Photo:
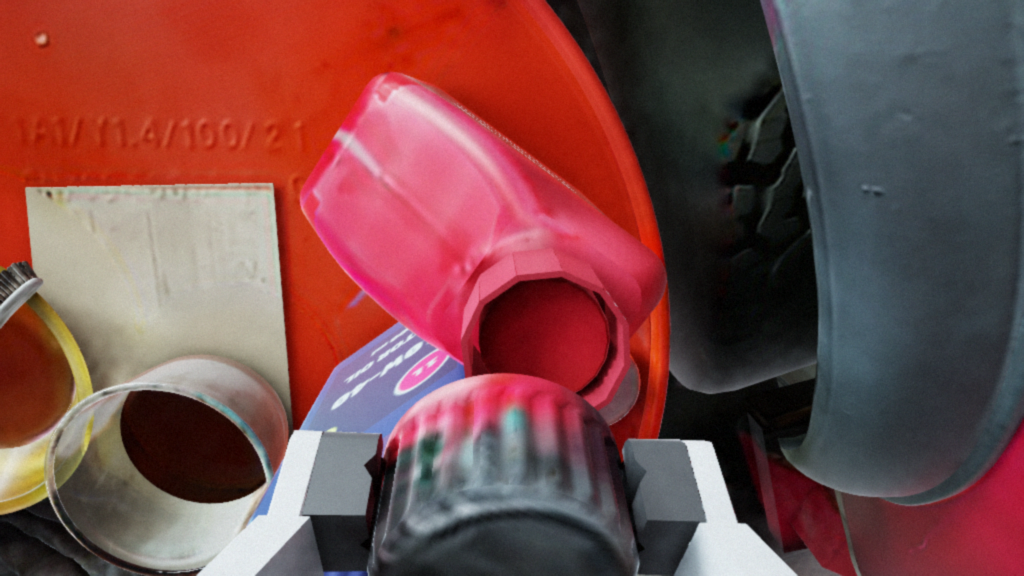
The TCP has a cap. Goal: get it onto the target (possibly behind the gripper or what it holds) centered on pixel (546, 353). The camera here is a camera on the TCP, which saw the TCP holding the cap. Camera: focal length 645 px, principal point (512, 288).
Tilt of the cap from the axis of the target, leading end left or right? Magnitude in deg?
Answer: Right, 2°
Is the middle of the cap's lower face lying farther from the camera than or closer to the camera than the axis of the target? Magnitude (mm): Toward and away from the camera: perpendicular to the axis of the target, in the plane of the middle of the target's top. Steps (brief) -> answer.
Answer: Leading end at (501, 473), target at (546, 353)
Gap along the axis ≈ 27.1 mm
Pushed straight on, it lands at (498, 408)
Its miss has a component of 47.7 px farther from the camera
Scale that way ≈ 4.07 px/mm
Offset = 47.7 / 4.07 = 11.7 mm
Answer: Farther, 11.7 mm
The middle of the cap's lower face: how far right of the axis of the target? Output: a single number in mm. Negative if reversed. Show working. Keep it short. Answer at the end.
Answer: Leading end at (501, 473), target at (546, 353)
Gap along the axis ≈ 27.1 mm
Pushed straight on, it lands at (498, 408)
Its miss has a component of 54.4 px left
Scale that way ≈ 4.42 px/mm
Offset = 54.4 / 4.42 = 12.3 mm
Answer: -12.3
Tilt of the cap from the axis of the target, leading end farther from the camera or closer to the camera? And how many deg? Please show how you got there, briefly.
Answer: If it were straight, the cap would be seen about 32° from end-on
It's seen about 41° from end-on
Its back end leans 41 - 32 = 9° farther from the camera, so its leading end points closer to the camera
Answer: Closer, 9°
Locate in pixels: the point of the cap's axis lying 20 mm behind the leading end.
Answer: (503, 559)
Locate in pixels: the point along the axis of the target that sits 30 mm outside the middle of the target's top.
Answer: (561, 416)
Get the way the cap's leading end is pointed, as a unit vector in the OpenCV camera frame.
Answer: [-0.03, -0.42, 0.90]
